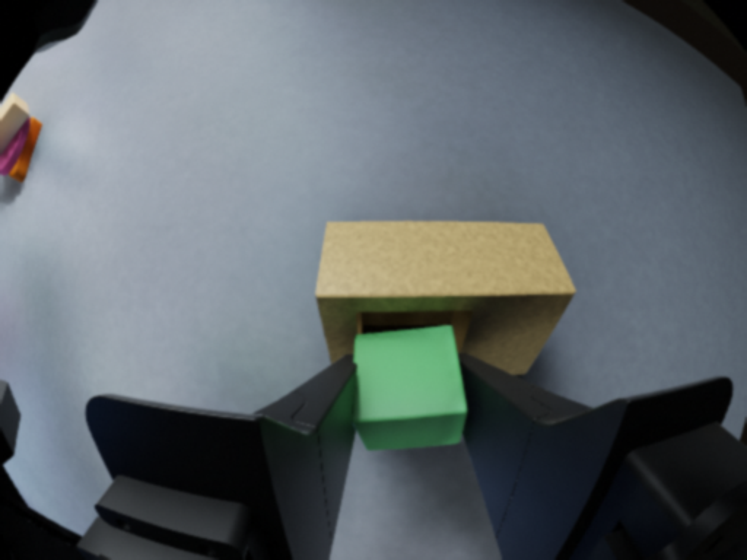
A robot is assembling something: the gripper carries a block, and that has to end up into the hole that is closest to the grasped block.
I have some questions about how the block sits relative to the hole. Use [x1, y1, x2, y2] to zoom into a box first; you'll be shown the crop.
[270, 230, 520, 480]
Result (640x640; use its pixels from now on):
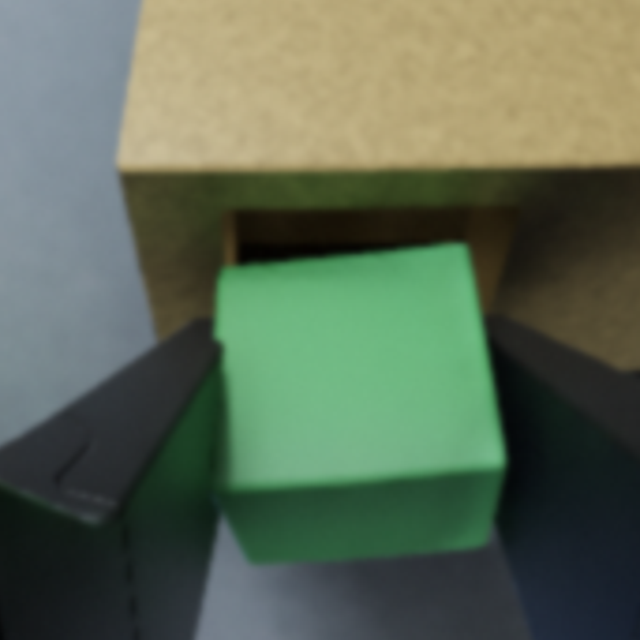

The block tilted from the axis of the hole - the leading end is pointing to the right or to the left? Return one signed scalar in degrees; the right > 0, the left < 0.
-0.8
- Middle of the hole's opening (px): [364, 284]

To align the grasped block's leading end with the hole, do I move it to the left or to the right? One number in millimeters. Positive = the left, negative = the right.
-2.0
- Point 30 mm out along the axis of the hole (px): [379, 511]
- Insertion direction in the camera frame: [0.01, -0.73, 0.69]
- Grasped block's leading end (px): [350, 305]
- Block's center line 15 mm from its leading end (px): [357, 412]
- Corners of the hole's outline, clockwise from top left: [220, 208], [523, 204], [478, 341], [233, 346]

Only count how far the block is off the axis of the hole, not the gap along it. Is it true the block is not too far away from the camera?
No

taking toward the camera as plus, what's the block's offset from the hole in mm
-1.8 mm
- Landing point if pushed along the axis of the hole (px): [349, 293]

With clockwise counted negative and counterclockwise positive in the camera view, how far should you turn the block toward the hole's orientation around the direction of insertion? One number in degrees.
-6.8°

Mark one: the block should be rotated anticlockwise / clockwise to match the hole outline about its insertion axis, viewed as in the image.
clockwise
